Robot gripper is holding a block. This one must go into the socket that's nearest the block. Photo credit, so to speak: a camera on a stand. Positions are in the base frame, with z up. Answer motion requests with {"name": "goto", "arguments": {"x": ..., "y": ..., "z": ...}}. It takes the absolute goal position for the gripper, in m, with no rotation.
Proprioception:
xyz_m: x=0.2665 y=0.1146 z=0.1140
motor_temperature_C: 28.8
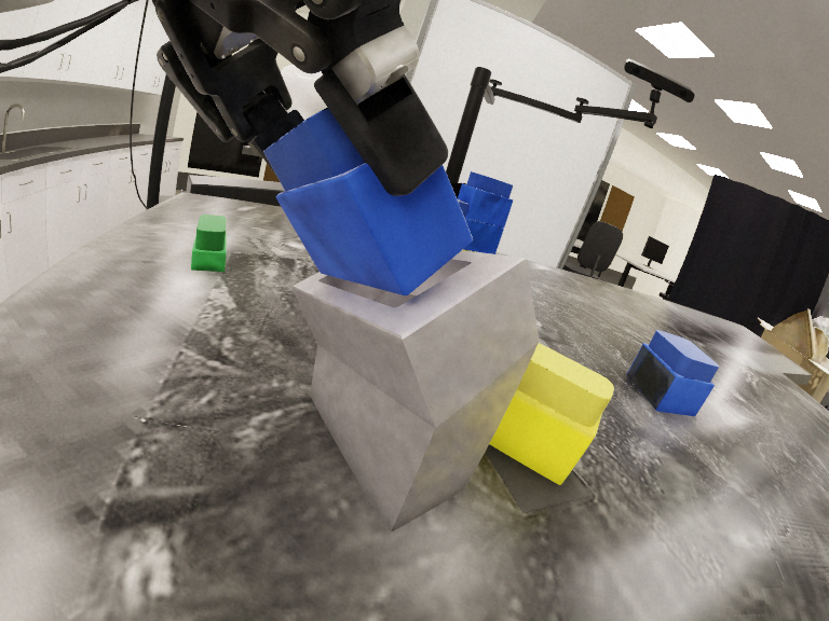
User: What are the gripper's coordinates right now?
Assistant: x=0.2665 y=0.1146 z=0.1140
